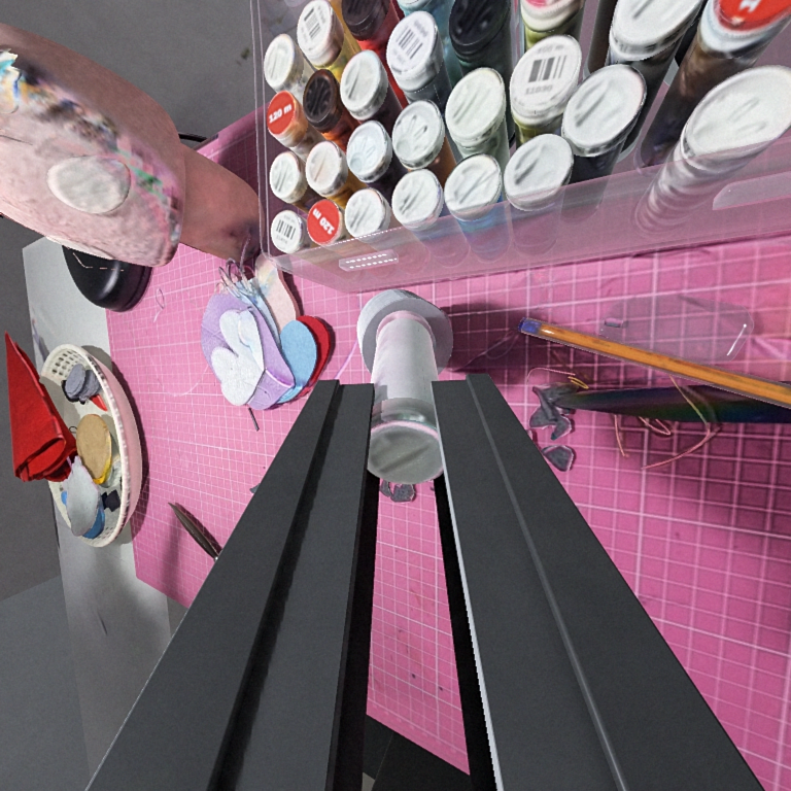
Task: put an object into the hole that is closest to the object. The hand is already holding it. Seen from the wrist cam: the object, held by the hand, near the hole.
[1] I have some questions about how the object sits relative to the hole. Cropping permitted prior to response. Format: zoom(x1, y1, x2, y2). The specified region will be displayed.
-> zoom(300, 250, 580, 530)
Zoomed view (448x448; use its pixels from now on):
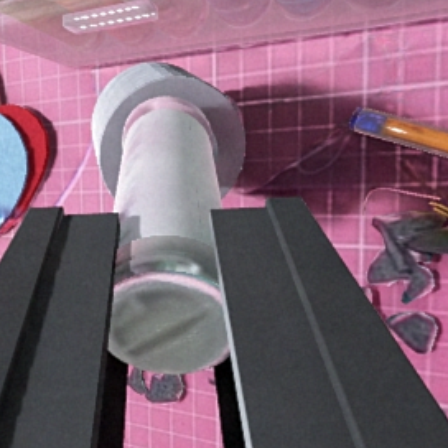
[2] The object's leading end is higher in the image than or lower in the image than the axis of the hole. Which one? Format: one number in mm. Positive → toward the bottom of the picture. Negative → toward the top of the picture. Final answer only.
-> -5.5
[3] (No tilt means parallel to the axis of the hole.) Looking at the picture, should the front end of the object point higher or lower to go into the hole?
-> lower
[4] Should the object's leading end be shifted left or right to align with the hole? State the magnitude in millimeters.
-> 2.5 mm right
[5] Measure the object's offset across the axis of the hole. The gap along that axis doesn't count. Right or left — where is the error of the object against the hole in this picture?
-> Left
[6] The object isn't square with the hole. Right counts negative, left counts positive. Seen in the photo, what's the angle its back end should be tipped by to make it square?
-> -12°
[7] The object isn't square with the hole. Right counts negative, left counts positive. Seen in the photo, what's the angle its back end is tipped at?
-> 12°
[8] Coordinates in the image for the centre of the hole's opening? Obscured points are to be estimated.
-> (174, 155)
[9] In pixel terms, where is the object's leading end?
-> (167, 138)
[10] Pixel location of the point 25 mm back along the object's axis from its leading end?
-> (166, 195)
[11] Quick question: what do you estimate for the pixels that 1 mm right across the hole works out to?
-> 4.1
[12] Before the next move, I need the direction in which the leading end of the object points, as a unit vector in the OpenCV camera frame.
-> [0.03, -0.57, 0.82]
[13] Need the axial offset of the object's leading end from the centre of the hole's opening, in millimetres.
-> 4.5
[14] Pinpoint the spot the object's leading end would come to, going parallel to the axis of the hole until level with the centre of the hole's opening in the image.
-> (163, 133)
